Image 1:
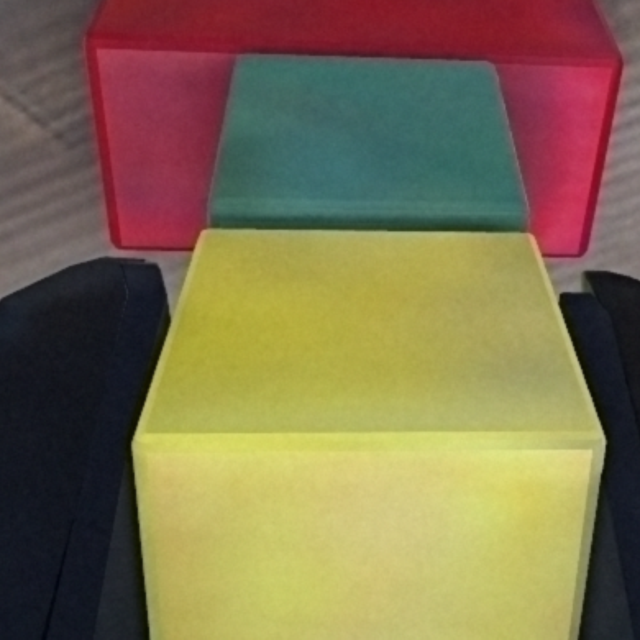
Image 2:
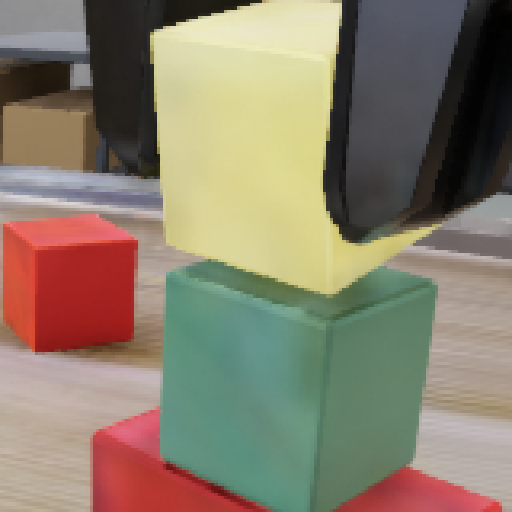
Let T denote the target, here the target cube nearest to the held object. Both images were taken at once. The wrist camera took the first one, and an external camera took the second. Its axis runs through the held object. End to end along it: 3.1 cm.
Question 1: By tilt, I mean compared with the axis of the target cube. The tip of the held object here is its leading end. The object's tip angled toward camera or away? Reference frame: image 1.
away
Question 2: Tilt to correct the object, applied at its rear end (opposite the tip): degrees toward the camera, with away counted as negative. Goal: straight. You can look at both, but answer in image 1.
-11°
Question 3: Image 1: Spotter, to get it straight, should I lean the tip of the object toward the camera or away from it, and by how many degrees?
Toward the camera, 11°
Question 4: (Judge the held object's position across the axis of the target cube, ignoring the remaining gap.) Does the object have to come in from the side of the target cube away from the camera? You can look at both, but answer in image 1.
No
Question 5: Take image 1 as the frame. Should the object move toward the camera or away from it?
away
